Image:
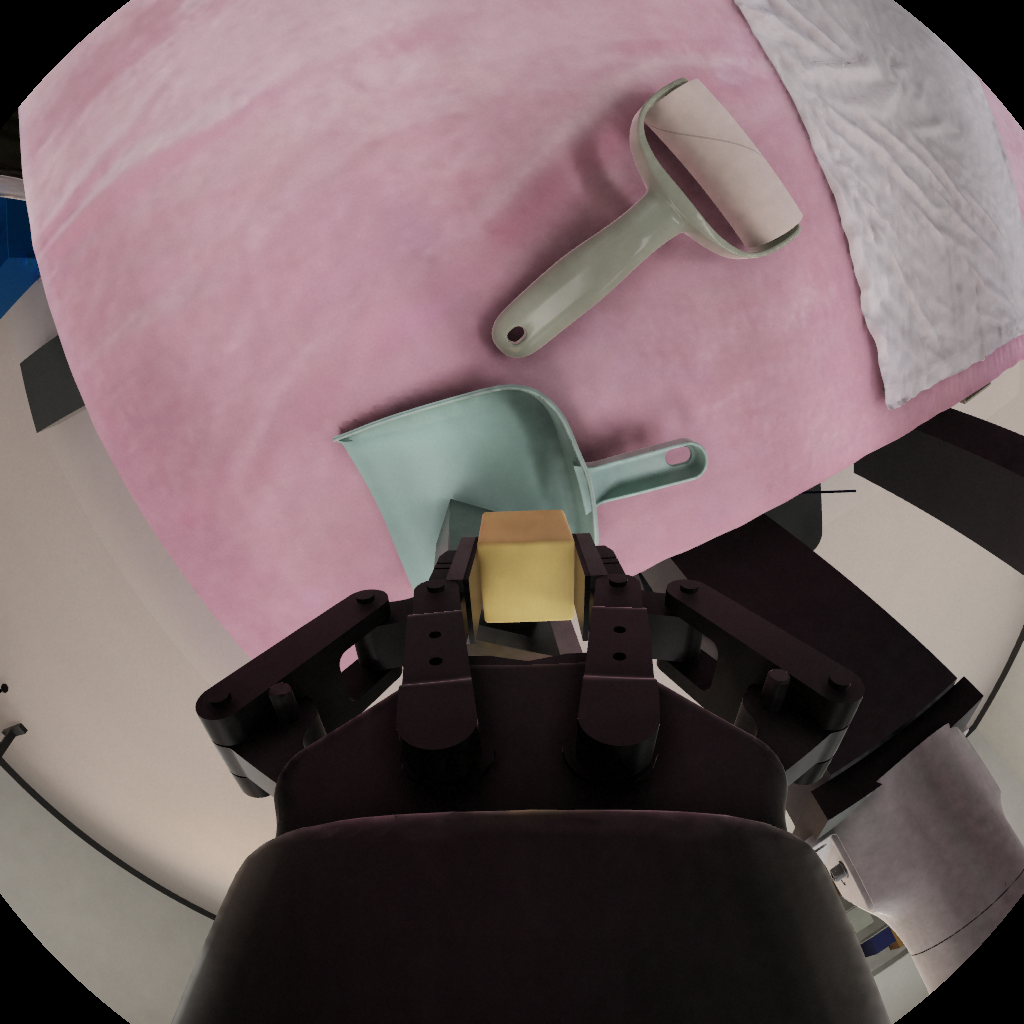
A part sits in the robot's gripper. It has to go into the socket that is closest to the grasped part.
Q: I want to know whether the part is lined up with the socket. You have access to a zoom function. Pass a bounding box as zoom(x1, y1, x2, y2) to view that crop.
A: zoom(400, 470, 630, 700)
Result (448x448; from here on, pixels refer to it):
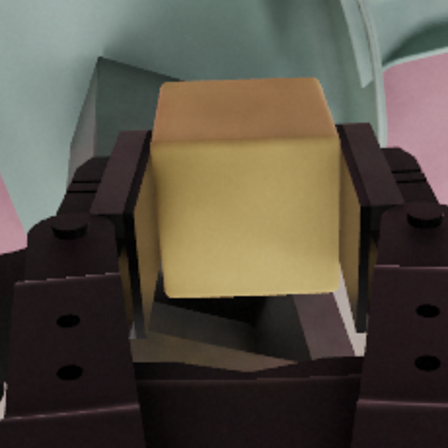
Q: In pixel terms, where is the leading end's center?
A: (250, 254)
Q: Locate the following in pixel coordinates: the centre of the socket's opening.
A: (220, 292)
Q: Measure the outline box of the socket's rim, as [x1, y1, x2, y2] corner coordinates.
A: [136, 225, 313, 364]
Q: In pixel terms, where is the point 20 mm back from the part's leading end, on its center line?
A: (246, 162)
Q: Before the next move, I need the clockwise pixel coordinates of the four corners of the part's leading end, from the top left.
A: (173, 218), (321, 212), (340, 295), (164, 303)
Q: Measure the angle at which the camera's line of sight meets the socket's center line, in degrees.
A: 57
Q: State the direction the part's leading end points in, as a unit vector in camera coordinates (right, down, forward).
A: [0.05, 0.95, 0.32]
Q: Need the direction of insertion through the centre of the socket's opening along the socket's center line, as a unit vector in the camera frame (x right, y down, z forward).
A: [-0.34, 0.88, 0.35]
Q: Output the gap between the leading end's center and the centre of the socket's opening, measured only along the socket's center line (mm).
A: 11.2
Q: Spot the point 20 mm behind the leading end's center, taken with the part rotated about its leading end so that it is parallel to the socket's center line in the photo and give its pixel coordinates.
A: (287, 170)
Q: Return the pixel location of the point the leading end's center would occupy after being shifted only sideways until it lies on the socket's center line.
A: (239, 249)
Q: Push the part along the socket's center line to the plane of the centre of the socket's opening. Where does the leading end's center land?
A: (230, 297)
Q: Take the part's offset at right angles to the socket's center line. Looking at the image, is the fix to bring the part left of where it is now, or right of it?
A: The fix is to bring it left.
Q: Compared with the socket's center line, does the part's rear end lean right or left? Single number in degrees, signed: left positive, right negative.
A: 22
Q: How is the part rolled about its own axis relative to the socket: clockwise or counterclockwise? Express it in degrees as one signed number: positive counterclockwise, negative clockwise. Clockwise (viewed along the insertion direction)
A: -7
